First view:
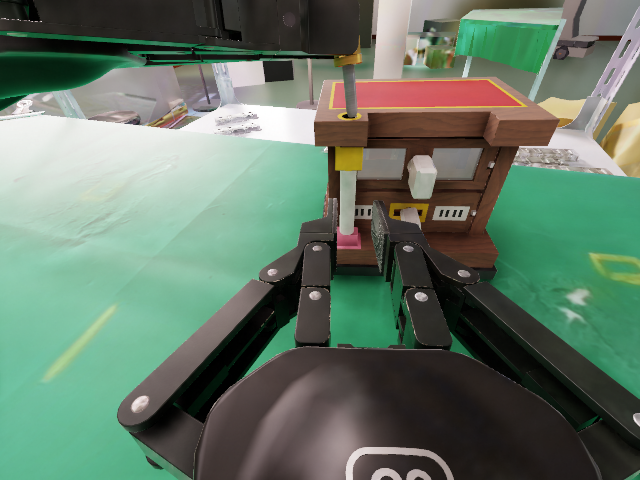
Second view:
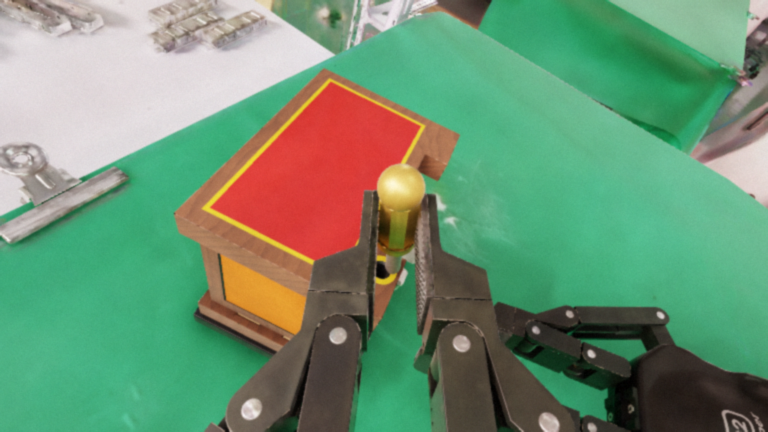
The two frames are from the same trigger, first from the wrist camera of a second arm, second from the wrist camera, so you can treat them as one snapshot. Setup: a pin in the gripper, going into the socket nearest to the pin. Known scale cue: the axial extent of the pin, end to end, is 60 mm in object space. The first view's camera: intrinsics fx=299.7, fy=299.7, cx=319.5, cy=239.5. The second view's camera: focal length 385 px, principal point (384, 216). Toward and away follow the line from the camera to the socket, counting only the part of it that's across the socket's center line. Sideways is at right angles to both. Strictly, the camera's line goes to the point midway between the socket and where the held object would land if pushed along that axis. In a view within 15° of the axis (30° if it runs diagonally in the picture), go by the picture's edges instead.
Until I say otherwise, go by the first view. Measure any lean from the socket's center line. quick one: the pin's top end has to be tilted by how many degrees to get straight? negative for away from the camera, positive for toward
+11.8°

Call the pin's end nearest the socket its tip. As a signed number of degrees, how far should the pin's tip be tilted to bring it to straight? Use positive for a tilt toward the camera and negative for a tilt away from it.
-11.8°

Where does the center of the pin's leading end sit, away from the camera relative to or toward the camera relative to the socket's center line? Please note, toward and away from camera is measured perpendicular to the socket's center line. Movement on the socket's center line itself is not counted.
Toward

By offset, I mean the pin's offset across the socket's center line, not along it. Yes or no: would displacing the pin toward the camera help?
No

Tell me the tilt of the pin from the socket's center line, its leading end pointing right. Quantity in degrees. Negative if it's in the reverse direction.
+7.4

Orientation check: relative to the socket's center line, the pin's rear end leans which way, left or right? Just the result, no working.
Left
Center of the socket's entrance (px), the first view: (349, 116)
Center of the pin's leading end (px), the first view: (352, 116)
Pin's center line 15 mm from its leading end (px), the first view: (349, 85)
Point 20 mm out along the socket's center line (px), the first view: (350, 75)
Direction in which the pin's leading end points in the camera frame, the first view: [0.14, 0.87, 0.47]
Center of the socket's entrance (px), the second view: (381, 269)
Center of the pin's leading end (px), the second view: (392, 270)
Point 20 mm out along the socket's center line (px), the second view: (395, 243)
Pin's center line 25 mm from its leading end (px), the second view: (395, 238)
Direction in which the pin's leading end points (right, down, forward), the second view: [-0.03, 0.56, 0.83]
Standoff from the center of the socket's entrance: 0.001 m
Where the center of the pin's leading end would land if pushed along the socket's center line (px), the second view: (391, 271)
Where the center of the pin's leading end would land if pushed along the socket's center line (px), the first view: (352, 118)
